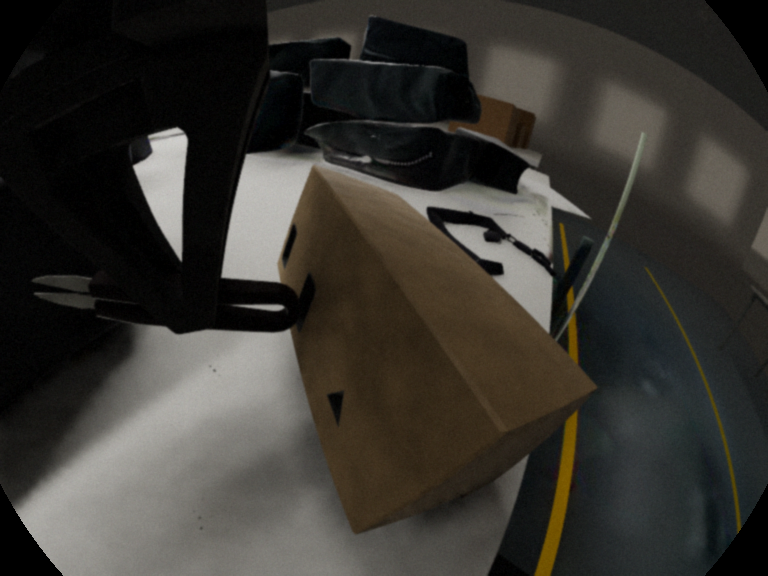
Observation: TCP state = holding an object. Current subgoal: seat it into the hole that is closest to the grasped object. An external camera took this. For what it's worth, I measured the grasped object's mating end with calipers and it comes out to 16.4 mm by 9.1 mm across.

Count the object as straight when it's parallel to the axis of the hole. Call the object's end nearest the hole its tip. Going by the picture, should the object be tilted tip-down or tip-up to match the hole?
tip-down
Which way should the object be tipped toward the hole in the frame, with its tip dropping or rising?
dropping
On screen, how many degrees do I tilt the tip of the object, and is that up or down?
4°, down
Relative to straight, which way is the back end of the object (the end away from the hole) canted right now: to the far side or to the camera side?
Far side
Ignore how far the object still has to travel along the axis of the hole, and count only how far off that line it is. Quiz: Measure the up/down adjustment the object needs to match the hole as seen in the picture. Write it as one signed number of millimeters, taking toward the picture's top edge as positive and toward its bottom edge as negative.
+2.4 mm
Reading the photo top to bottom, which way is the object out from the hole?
Toward the bottom
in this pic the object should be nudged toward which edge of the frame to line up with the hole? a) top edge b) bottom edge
a
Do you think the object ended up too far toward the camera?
Yes
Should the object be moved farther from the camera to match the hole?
Yes
